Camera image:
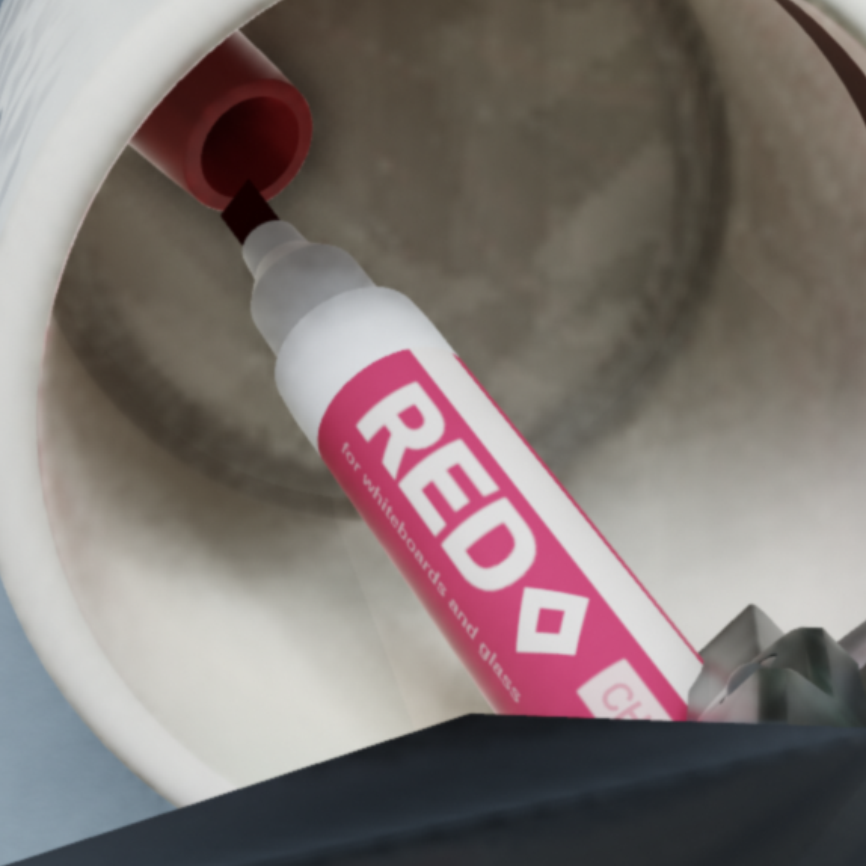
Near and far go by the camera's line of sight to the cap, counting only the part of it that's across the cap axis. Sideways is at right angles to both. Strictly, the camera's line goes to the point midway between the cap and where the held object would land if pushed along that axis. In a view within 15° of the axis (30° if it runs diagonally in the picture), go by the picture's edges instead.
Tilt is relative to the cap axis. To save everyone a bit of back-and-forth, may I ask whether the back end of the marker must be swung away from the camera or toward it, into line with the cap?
Away
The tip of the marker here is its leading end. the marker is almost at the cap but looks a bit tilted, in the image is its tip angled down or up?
its tip is angled up.
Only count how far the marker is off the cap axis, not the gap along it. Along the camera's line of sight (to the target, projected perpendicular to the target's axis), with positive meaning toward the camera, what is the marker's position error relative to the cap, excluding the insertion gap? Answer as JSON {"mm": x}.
{"mm": 7}
